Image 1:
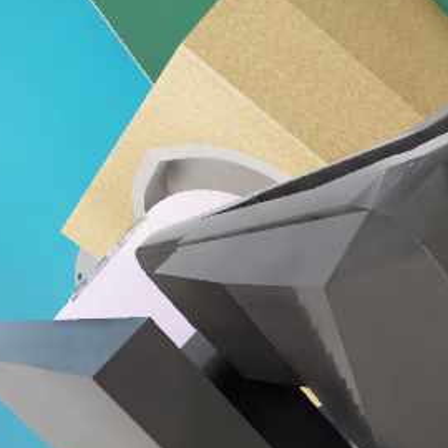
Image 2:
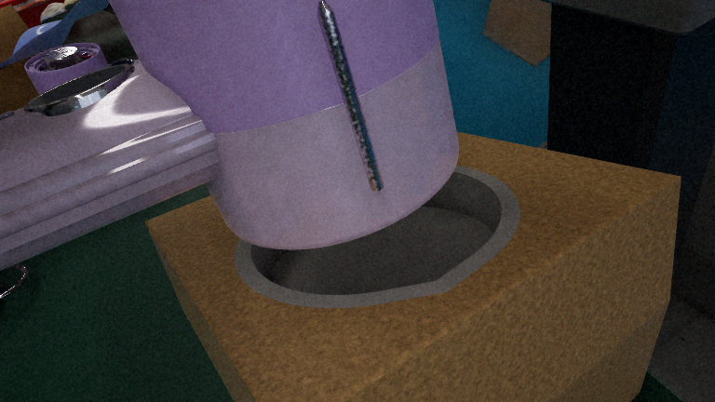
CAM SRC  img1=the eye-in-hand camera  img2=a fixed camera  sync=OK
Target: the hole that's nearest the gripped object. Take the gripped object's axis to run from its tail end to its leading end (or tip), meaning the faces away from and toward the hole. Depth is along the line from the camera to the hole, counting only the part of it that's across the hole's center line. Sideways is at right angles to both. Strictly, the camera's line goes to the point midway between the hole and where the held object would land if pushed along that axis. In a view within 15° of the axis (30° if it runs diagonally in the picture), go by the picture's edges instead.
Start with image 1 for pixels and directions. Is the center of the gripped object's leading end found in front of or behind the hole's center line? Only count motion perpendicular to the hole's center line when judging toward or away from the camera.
in front
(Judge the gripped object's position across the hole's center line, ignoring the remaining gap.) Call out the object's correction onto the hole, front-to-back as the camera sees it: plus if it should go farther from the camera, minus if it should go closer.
+4.9 mm
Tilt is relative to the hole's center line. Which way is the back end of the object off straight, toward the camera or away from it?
Toward the camera, by 8°.
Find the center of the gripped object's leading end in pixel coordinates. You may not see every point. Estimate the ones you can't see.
(235, 278)
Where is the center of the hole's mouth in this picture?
(241, 245)
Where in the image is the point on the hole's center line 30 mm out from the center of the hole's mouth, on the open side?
(196, 316)
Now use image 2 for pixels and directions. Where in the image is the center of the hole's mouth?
(372, 218)
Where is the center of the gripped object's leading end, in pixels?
(339, 174)
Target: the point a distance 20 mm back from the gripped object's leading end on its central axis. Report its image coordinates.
(316, 105)
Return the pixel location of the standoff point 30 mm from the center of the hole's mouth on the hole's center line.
(351, 113)
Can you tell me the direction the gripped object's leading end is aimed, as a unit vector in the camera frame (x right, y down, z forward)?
[0.27, 0.81, 0.52]
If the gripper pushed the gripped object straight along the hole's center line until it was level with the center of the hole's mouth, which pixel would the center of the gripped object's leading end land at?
(350, 223)
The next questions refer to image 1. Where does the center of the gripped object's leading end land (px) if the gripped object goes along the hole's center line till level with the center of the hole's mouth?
(256, 243)
